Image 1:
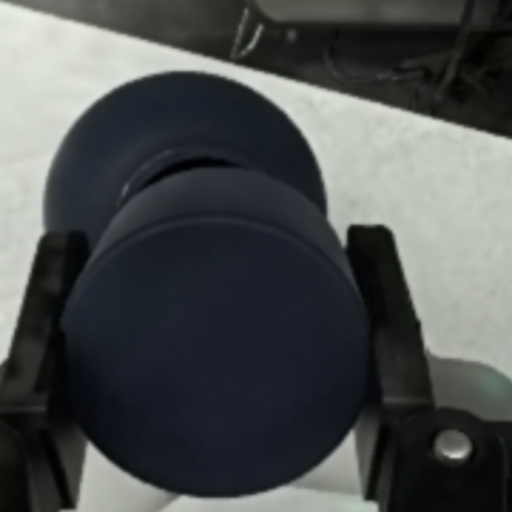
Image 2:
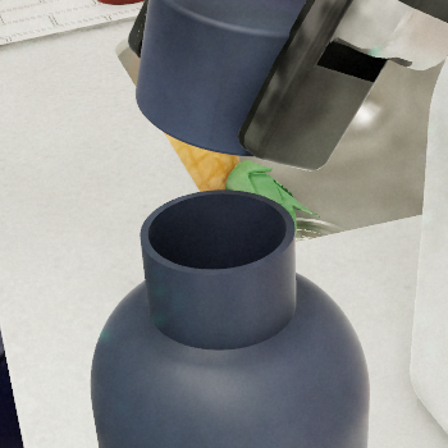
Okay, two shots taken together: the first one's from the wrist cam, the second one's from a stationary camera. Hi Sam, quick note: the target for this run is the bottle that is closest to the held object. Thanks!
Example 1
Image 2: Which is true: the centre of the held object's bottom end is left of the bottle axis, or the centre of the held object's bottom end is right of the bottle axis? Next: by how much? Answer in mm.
Right, 4.6 mm

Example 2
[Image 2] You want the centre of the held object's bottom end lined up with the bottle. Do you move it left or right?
Left

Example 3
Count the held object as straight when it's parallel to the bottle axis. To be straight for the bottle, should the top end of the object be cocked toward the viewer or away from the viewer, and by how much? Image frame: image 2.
Away from the viewer, 2°

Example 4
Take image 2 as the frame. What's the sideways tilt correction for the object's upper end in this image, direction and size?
Left, 13°

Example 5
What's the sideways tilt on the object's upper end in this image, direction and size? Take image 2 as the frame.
Right, 13°

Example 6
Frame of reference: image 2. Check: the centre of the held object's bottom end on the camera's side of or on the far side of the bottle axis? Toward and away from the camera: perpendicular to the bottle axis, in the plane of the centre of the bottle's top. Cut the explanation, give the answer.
Far side

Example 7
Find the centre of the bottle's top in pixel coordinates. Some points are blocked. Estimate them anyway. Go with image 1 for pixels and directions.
(205, 240)

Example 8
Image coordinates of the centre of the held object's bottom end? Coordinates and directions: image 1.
(221, 293)

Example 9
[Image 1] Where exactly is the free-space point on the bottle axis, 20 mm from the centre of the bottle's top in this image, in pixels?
(216, 253)

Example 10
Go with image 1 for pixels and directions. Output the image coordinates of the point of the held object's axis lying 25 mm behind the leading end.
(216, 358)

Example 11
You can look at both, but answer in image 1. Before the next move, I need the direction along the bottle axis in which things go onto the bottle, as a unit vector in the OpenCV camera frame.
[-0.15, -0.21, 0.97]

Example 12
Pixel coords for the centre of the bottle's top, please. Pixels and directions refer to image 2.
(216, 229)

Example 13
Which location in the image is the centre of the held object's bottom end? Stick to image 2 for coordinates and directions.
(229, 108)

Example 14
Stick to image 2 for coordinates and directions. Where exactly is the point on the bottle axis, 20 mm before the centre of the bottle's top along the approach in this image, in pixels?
(211, 156)

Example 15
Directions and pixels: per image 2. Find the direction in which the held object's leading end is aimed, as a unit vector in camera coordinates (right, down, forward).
[-0.07, 0.80, 0.59]

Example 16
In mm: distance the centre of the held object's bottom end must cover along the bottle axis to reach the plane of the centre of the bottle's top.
30.6 mm

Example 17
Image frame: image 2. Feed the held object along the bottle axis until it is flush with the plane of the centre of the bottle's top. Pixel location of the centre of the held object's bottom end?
(235, 223)

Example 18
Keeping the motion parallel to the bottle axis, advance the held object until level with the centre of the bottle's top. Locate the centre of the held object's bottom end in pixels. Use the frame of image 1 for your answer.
(204, 265)
